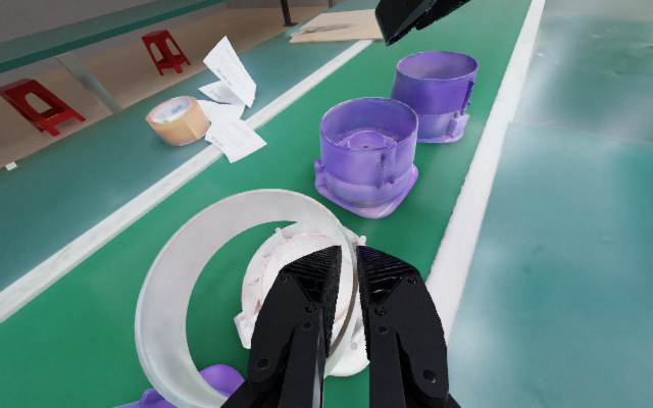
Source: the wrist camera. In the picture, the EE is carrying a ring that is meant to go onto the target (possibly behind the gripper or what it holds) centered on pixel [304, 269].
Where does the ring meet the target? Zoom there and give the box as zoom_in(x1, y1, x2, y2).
zoom_in(130, 128, 410, 408)
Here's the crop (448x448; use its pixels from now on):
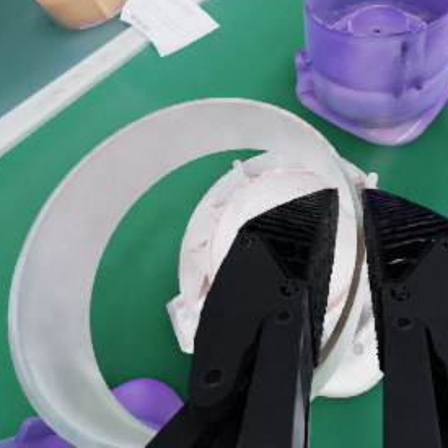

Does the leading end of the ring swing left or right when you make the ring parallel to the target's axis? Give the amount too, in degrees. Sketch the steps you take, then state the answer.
Leading end at (228, 262)
30 mm back along its center line: (209, 243)
If it were straight, that would be at (204, 239)
The difference has a component of 5.8 px right
At about 2.44 px/mm, that's 5.8 / 2.44 = 2.4 mm
Its upper end leans asin(2.4 / 30) = 5° that way, so its leading end points left
So: Right, 5 degrees

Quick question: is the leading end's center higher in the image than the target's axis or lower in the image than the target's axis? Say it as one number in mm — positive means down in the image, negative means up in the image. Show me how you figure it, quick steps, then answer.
Leading end at (228, 262), target at (279, 226)
Gap along the axis ≈ 16.7 mm
Pushed straight on, it lands at (238, 272)
Its miss has a component of 44.8 px down in the image
Scale that way ≈ 1.95 px/mm
Offset = 44.8 / 1.95 = 23.0 mm
So: 23.0

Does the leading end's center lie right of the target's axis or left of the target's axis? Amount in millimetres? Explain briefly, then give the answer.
Leading end at (228, 262), target at (279, 226)
Gap along the axis ≈ 16.7 mm
Pushed straight on, it lands at (238, 272)
Its miss has a component of 36.3 px left
Scale that way ≈ 1.88 px/mm
Offset = 36.3 / 1.88 = 19.3 mm
So: Left, 19.3 mm

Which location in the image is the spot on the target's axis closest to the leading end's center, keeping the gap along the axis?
(272, 213)
